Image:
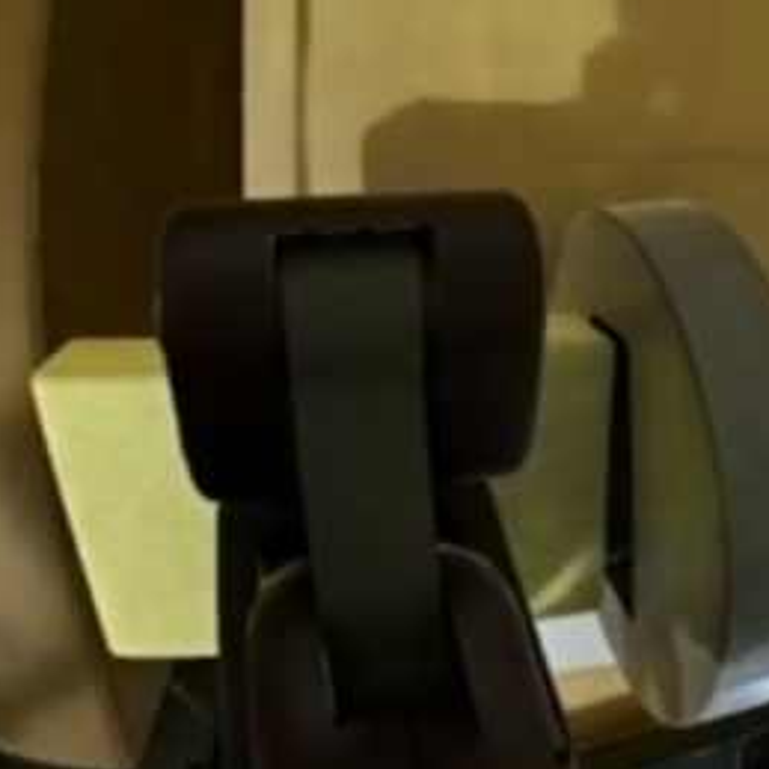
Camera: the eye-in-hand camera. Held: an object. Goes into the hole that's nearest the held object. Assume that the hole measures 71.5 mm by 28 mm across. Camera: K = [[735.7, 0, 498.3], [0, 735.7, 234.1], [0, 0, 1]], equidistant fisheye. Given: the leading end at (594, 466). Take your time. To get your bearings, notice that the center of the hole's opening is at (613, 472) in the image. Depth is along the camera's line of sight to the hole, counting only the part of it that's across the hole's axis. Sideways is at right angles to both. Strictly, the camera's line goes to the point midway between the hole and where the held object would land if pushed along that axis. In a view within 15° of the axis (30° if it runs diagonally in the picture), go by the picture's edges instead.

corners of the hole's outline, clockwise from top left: (588, 309), (628, 341), (634, 627), (600, 567)
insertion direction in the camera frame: [0.98, -0.10, 0.15]
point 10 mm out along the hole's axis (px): (571, 479)
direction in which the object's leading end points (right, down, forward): [0.97, -0.05, 0.25]
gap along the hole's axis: 4.8 mm
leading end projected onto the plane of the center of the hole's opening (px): (614, 462)

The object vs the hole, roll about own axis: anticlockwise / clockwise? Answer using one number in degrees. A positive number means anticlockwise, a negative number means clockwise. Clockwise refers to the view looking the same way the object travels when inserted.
-1

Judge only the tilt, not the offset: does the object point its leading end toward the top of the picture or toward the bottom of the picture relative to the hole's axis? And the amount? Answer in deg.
down, 1°

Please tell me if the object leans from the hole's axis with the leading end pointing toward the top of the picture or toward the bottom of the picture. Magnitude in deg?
down, 1°

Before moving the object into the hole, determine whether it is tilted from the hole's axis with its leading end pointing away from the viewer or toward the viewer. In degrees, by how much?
away, 7°

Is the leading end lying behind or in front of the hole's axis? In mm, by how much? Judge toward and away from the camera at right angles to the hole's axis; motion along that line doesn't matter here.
Unclear from this view: somewhere between 5.0 mm in front and 6.0 mm behind. A closer look or another angle would help.

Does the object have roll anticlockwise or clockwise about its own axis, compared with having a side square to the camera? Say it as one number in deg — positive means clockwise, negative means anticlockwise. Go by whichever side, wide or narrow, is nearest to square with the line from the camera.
29
